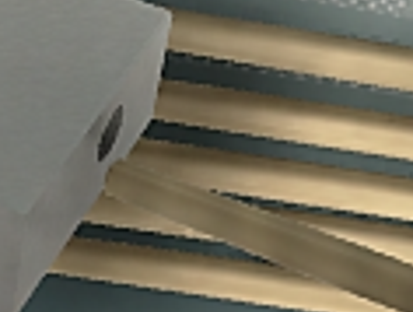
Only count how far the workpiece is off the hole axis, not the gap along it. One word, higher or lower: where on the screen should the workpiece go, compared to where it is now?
higher
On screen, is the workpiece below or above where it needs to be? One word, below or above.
below
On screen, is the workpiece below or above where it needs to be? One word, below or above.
below
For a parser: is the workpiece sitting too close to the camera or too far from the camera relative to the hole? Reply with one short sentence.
It is too close to the camera.
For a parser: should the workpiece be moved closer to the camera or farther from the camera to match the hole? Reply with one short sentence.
It should be moved farther from the camera.
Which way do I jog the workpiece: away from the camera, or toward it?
away
